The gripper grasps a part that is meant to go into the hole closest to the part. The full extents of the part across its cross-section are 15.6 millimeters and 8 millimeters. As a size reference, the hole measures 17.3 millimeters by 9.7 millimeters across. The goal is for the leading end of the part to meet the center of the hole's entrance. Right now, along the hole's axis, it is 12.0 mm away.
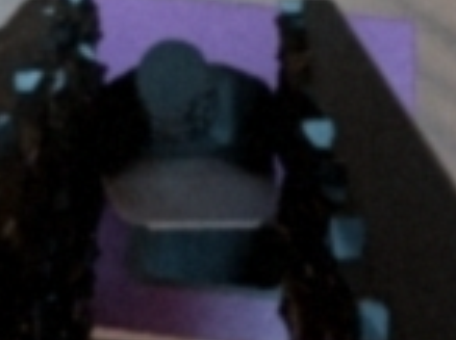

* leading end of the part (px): (204, 204)
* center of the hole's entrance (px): (217, 234)
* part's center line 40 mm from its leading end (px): (174, 86)
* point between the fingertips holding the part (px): (187, 50)
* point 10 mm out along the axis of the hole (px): (214, 222)
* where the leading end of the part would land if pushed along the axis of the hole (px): (209, 220)
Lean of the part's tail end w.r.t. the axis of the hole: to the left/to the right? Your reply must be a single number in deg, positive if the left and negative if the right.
1.1
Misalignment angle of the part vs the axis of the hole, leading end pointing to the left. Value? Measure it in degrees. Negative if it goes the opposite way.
-1.1
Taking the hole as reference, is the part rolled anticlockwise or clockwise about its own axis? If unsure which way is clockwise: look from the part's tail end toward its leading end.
anticlockwise
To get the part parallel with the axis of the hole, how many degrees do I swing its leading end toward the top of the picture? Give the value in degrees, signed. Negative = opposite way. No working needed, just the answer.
3.4
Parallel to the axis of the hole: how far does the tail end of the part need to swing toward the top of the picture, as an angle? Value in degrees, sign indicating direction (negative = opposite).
-3.4
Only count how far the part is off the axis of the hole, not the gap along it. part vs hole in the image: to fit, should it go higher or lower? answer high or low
low
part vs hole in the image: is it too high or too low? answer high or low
high
